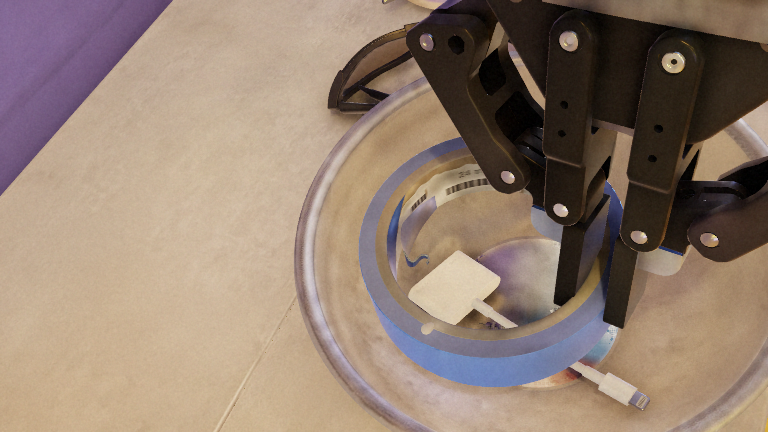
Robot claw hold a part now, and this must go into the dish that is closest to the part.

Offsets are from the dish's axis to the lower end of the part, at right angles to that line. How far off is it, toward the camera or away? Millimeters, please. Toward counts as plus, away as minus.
+21.3 mm

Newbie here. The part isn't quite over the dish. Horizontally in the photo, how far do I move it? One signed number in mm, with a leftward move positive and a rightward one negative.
-16.2 mm

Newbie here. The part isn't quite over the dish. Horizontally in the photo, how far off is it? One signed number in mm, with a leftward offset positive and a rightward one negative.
+16.2 mm

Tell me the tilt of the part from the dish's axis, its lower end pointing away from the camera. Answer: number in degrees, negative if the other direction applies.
-0.2

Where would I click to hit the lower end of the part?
(492, 268)

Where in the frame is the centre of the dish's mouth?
(532, 222)

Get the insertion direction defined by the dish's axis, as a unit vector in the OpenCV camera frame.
[0.18, 0.57, 0.80]

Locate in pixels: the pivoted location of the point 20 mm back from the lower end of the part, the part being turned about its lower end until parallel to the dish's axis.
(490, 240)

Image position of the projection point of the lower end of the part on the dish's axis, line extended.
(532, 220)

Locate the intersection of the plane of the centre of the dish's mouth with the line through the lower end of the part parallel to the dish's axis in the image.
(493, 270)

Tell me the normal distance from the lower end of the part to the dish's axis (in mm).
26.7 mm
